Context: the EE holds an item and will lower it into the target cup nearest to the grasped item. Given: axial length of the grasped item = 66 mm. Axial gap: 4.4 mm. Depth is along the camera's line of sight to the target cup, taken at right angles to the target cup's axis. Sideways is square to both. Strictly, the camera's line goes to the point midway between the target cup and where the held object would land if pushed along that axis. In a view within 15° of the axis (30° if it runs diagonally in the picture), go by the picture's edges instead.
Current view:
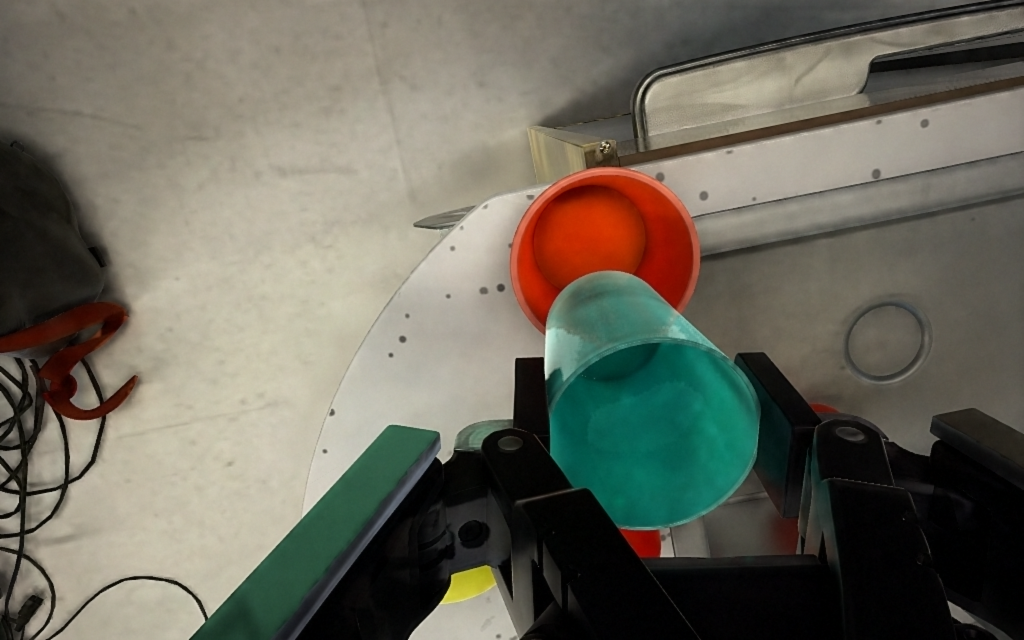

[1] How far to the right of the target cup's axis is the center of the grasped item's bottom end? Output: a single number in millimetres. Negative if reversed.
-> -9.5

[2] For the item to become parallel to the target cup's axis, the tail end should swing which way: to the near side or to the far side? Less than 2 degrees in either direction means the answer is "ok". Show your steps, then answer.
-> If it were straight, the item would be seen about 19° from end-on
It's seen about 24° from end-on
Its tail end leans 24 - 19 = 5° to the far side, so its leading end points to the near side
=> near side

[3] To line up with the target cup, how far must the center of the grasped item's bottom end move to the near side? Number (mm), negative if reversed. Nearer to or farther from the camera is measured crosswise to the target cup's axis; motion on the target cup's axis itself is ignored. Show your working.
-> Leading end at (605,326), target cup at (605,264)
Gap along the axis ≈ 4.4 mm
Pushed straight in, it lands at (603,322)
Its miss has a component of 49.0 px to the far side
Scale that way ≈ 3.09 px/mm
Offset = 49.0 / 3.09 = 15.9 mm
=> 15.9
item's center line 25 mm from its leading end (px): (619,361)
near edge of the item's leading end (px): (576,277)
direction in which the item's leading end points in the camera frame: [-0.03, -0.37, 0.93]
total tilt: 5 degrees
